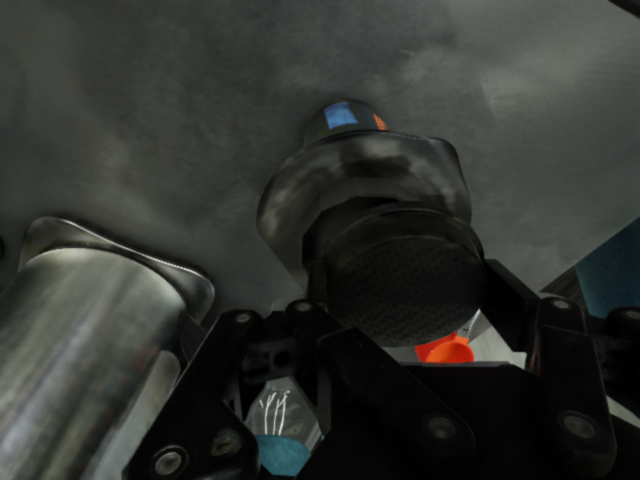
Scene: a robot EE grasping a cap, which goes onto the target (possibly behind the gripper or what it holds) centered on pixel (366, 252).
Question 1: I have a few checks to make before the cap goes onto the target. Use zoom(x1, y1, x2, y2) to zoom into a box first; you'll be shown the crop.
zoom(210, 60, 600, 450)
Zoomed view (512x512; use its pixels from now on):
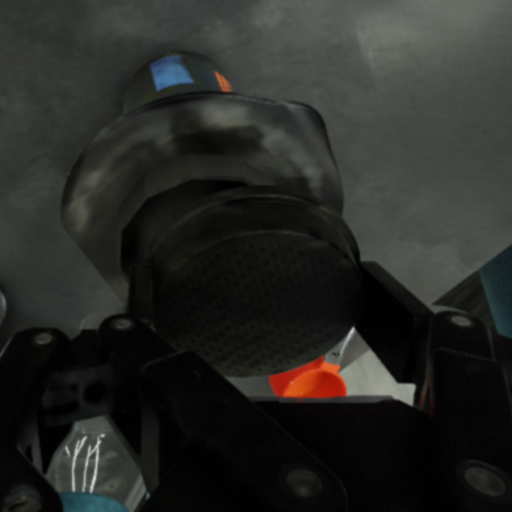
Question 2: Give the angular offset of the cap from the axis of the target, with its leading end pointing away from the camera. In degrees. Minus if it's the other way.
-1
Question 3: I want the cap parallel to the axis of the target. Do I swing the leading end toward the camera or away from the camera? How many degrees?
Away, 1 degree
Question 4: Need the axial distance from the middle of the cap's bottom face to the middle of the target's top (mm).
5 mm
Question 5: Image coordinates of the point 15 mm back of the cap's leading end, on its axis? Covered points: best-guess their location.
(254, 306)
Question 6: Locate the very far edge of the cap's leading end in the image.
(259, 341)
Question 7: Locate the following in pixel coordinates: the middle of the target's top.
(205, 253)
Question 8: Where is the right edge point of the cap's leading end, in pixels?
(357, 253)
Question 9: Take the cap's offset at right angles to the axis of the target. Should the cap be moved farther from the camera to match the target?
No
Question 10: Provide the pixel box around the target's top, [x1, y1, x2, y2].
[116, 174, 296, 315]
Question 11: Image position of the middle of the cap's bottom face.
(247, 275)
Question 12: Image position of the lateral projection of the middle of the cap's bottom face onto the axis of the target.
(206, 261)
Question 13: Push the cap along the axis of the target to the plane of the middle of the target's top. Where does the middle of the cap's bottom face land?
(244, 266)
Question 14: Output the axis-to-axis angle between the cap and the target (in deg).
2 degrees
